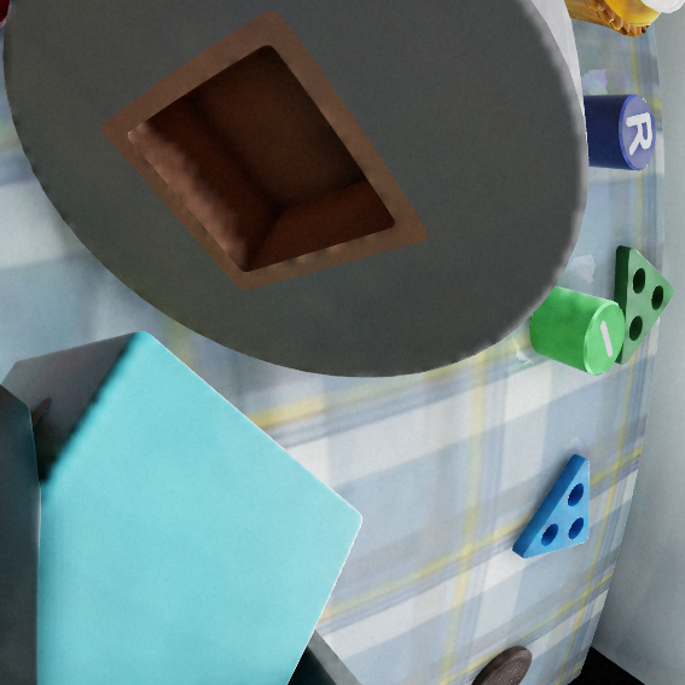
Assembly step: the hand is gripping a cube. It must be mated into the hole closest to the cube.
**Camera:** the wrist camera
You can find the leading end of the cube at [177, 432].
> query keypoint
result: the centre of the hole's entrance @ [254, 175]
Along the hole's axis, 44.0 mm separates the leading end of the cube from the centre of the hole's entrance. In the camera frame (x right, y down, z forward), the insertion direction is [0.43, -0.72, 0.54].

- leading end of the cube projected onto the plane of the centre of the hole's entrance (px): [315, 182]
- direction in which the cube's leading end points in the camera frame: [0.46, -0.77, 0.44]
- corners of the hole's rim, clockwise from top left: [124, 134], [269, 41], [398, 226], [243, 273]
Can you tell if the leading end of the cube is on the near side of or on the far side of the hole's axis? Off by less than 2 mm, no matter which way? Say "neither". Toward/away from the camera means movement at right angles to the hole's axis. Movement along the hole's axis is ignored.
near side
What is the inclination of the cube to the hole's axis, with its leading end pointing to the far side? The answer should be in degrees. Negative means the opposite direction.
-7
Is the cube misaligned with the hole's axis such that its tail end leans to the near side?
no
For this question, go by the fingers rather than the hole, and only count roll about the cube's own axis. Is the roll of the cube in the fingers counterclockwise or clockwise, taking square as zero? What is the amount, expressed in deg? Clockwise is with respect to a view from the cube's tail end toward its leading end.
2° counterclockwise
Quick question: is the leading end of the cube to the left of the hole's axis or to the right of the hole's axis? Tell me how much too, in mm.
8.3 mm right
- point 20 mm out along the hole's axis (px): [196, 261]
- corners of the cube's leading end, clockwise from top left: [17, 355], [144, 322], [370, 515], [195, 490]
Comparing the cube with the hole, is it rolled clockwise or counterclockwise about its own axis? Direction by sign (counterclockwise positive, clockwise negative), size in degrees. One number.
+3
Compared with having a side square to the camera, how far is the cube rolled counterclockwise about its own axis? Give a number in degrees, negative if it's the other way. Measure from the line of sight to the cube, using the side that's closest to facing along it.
-29
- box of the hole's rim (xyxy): [124, 41, 398, 273]
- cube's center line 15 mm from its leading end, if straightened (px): [106, 558]
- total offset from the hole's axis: 9.7 mm
